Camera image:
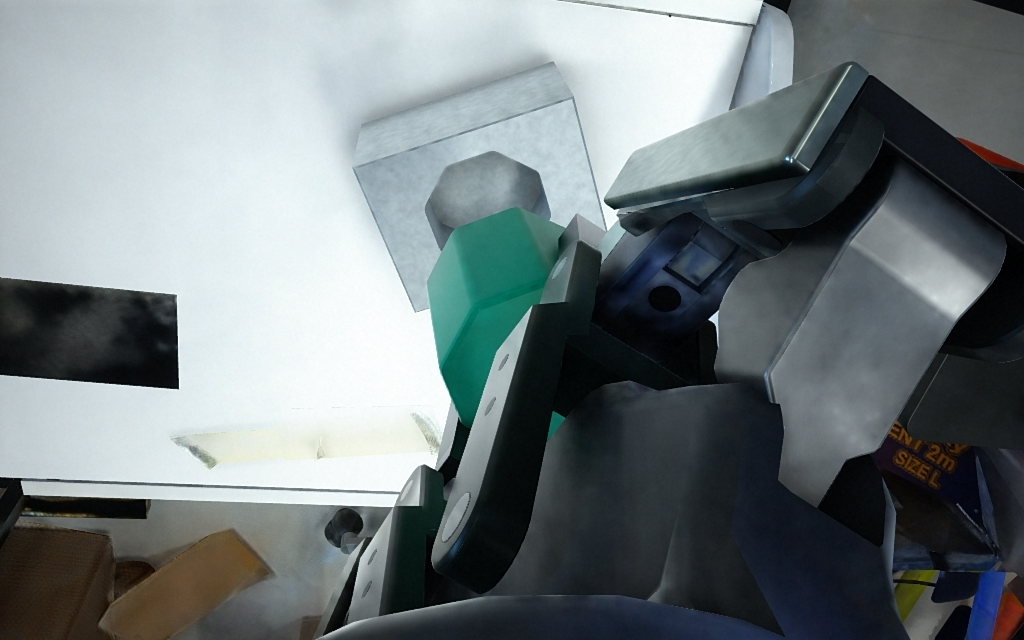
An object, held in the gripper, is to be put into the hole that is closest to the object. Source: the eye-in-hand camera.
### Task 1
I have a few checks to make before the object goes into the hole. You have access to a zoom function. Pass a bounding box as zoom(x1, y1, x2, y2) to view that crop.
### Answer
zoom(200, 0, 710, 510)
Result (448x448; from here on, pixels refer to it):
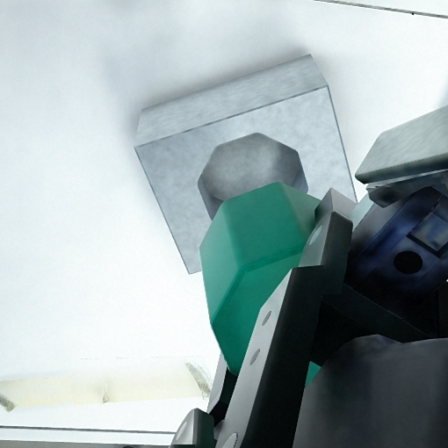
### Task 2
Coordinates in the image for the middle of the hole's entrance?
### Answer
[253, 186]
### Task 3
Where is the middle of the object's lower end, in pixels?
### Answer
[271, 249]
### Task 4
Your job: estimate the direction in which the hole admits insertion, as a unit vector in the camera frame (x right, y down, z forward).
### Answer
[-0.10, -0.52, 0.85]
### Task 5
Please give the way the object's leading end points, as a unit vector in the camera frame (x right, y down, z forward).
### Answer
[-0.17, -0.48, 0.86]
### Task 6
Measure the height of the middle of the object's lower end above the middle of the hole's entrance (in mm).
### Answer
73.7
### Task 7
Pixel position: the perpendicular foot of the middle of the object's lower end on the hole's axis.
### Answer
[271, 288]
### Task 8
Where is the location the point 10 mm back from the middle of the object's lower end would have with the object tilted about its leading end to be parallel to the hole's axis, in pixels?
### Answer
[274, 267]
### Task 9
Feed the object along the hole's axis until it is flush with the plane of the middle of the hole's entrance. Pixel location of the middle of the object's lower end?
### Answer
[253, 154]
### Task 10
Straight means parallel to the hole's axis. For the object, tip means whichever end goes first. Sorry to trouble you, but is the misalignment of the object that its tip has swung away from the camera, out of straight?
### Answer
Yes
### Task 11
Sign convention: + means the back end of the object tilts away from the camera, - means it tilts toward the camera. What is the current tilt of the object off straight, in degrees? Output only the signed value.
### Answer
-2
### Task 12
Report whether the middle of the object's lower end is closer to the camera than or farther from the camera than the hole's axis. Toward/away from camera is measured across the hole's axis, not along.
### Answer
Closer
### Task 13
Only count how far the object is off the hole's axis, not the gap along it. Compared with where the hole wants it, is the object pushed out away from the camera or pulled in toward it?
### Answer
Pulled in
